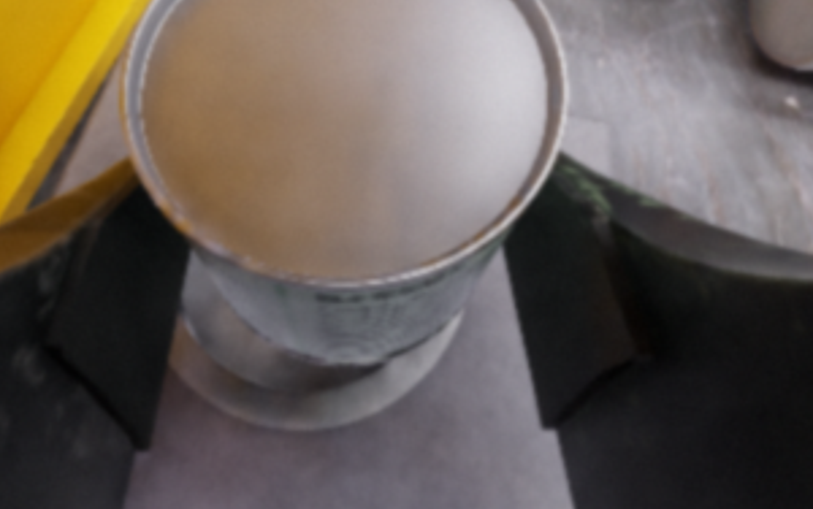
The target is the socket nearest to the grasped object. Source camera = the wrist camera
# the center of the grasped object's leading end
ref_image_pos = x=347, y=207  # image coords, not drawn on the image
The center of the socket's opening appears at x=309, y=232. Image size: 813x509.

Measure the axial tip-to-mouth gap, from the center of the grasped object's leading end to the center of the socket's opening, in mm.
18.4 mm
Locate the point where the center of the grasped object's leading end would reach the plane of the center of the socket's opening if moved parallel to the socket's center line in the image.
x=341, y=229
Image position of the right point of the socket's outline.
x=444, y=259
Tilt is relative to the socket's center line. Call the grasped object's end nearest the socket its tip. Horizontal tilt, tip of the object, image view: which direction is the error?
Right
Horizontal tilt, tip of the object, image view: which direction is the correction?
Left
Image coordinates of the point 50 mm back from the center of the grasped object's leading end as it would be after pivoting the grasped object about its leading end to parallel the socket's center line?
x=372, y=114
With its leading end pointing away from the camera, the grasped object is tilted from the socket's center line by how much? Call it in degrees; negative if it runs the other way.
-1
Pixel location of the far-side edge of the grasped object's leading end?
x=370, y=86
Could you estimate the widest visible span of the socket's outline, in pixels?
286 px
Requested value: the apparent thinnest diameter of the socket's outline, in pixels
277 px
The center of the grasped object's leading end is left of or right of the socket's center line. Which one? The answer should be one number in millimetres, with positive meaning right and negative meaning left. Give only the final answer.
8.1
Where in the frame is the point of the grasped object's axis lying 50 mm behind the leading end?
x=345, y=103
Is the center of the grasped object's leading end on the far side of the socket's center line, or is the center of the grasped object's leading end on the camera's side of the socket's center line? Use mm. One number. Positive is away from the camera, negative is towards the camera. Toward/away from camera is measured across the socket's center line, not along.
2.3
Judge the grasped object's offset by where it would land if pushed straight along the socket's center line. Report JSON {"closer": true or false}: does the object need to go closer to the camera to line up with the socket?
{"closer": true}
